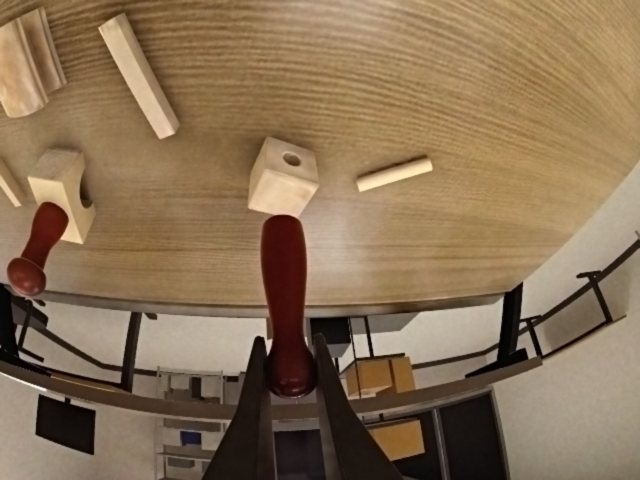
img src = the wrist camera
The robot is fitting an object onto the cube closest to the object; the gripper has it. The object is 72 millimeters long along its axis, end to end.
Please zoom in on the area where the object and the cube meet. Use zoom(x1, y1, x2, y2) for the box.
zoom(150, 30, 510, 390)
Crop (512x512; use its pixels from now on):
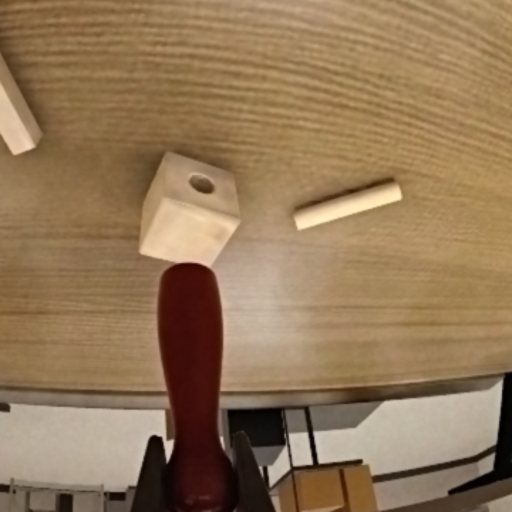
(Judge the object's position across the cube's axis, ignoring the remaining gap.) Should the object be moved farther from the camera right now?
Yes
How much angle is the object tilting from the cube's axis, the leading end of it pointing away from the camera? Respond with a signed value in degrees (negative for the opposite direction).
+1
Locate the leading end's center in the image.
(188, 280)
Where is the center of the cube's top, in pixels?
(187, 238)
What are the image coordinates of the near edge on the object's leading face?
(187, 260)
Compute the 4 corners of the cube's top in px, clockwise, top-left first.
(163, 198), (242, 222), (208, 272), (137, 254)
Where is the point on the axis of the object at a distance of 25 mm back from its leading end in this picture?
(190, 350)
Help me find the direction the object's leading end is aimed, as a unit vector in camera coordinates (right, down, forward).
[-0.10, -0.79, 0.60]
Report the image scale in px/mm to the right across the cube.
2.8
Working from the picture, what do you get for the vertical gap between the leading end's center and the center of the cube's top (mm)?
25.7 mm
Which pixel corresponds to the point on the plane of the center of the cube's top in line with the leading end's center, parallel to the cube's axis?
(187, 223)
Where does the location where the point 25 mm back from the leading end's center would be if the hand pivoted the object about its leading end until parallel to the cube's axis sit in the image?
(189, 351)
